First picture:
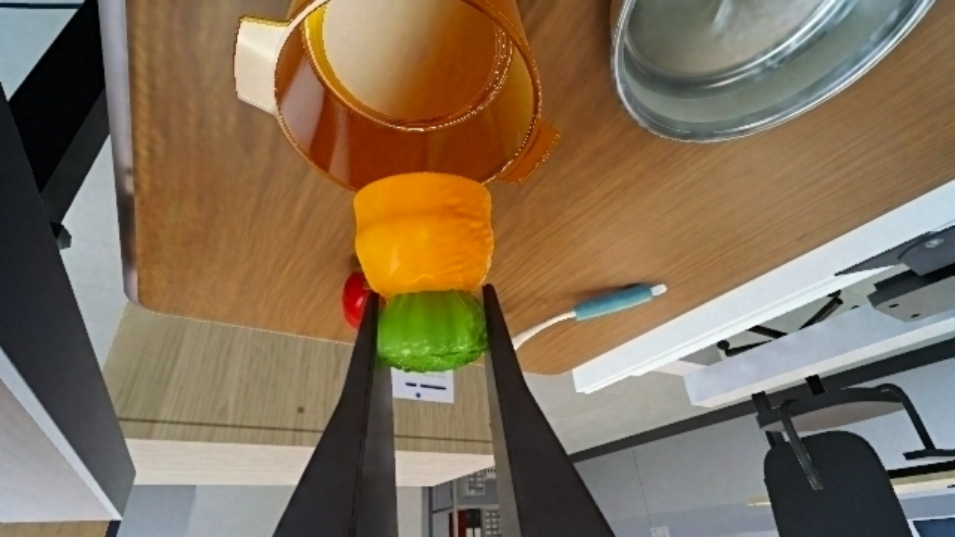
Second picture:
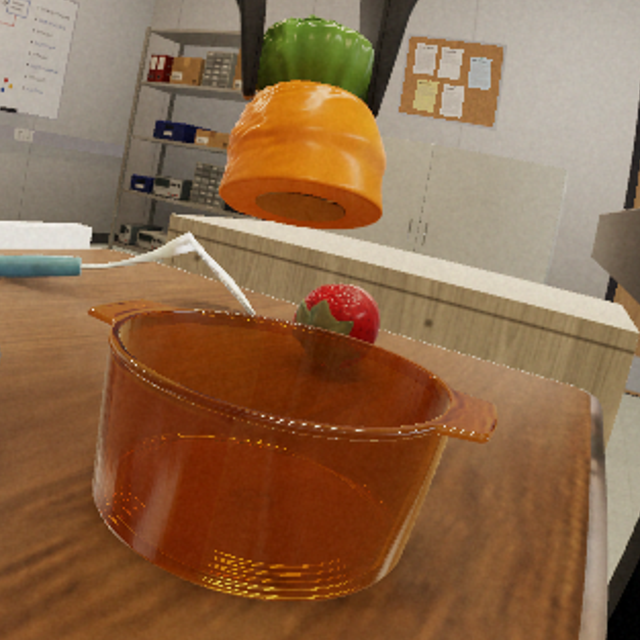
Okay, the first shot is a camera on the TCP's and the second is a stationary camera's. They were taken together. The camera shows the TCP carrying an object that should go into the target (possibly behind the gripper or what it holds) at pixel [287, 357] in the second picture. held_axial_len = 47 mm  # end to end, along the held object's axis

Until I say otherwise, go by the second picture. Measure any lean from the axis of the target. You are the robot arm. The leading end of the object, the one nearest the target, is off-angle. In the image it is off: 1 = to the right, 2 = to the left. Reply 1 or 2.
1
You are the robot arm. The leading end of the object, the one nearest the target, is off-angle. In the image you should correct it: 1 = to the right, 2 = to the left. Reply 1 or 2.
2
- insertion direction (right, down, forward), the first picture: [-0.07, -0.84, 0.54]
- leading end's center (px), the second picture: [299, 208]
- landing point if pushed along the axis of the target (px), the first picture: [423, 118]
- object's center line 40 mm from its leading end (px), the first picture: [430, 345]
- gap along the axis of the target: 34.5 mm
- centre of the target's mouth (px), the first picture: [409, 117]
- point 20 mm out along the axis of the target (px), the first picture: [408, 162]
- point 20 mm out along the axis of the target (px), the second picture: [305, 274]
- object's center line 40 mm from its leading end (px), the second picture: [319, 54]
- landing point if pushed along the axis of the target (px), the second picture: [269, 353]
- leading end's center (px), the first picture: [423, 200]
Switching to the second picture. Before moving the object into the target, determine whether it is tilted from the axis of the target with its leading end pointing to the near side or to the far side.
near side
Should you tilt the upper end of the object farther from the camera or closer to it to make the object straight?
closer
